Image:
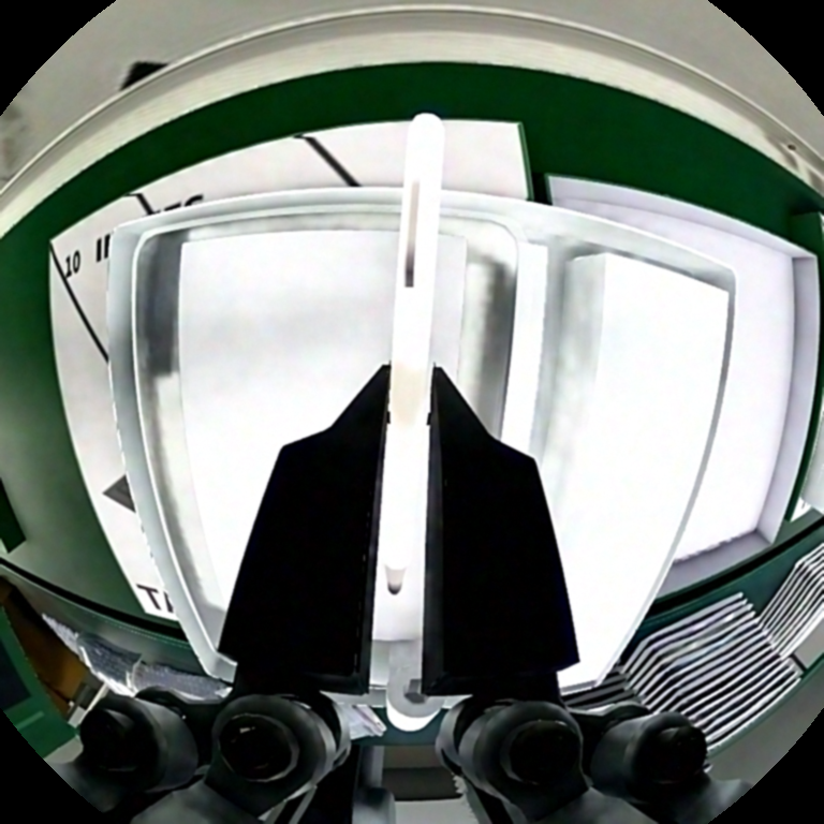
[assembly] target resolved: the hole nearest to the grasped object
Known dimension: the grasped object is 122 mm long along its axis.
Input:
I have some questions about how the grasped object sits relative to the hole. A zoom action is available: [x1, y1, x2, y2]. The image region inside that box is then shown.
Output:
[230, 500, 490, 760]
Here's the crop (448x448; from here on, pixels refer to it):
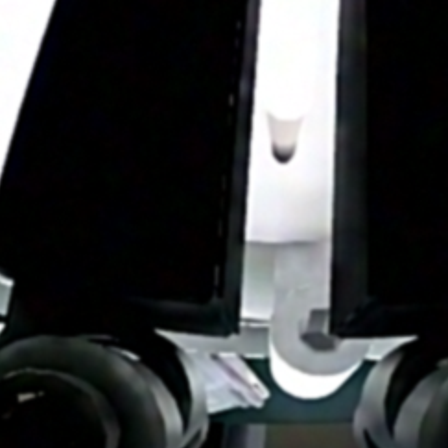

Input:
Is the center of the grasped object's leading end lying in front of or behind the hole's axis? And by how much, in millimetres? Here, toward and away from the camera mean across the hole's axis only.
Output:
24.8 mm behind

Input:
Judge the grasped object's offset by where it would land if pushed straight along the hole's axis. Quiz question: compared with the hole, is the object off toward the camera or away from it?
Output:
Away from it

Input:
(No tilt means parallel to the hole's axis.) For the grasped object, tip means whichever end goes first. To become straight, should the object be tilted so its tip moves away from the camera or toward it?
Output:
It should be tilted so its tip moves away from the camera.

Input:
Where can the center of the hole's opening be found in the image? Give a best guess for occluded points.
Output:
(322, 329)

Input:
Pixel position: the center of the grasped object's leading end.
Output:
(283, 158)

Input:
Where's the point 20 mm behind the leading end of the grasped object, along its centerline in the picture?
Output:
(288, 73)

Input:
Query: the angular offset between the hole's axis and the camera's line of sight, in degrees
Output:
12

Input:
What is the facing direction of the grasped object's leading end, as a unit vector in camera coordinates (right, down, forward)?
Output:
[-0.07, 0.95, 0.32]

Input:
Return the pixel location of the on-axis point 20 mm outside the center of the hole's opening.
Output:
(330, 307)
